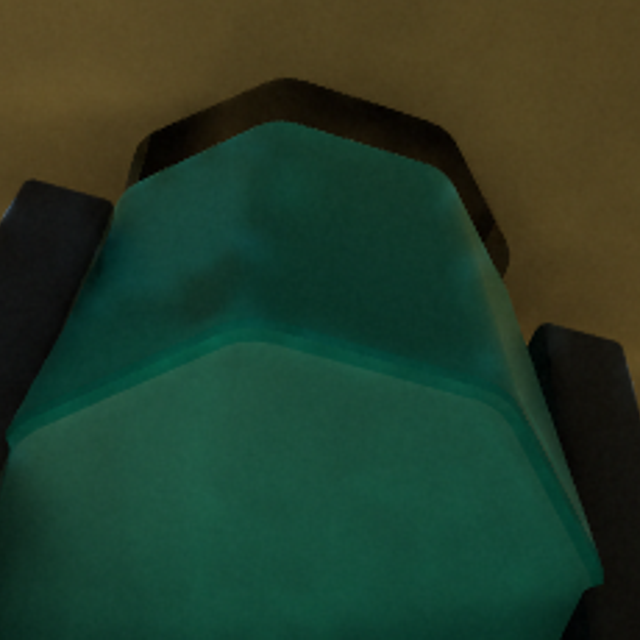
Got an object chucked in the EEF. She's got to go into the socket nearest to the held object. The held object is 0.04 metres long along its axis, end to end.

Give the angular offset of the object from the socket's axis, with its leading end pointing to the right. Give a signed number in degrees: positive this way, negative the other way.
-3
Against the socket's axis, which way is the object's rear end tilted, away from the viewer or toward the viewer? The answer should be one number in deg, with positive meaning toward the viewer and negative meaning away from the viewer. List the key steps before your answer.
If it were straight, the object would be seen about 36° from end-on
It's seen about 27° from end-on
Its rear end leans 36 - 27 = 9° toward the viewer, so its leading end points away from the viewer
=> 9
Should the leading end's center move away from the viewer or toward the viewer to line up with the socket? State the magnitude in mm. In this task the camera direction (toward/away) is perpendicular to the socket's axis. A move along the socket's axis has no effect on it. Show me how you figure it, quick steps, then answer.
Leading end at [296, 316], socket at [305, 261]
Gap along the axis ≈ 9.0 mm
Pushed straight in, it lands at [305, 266]
Its miss has a component of 4.2 px away from the viewer
Scale that way ≈ 8.25 px/mm
Offset = 4.2 / 8.25 = 0.5 mm
=> 0.5 mm toward
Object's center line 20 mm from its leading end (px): [289, 434]
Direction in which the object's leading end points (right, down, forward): [-0.01, -0.40, 0.92]
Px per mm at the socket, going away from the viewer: 8.3
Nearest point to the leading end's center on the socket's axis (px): [296, 312]
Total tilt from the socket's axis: 9°
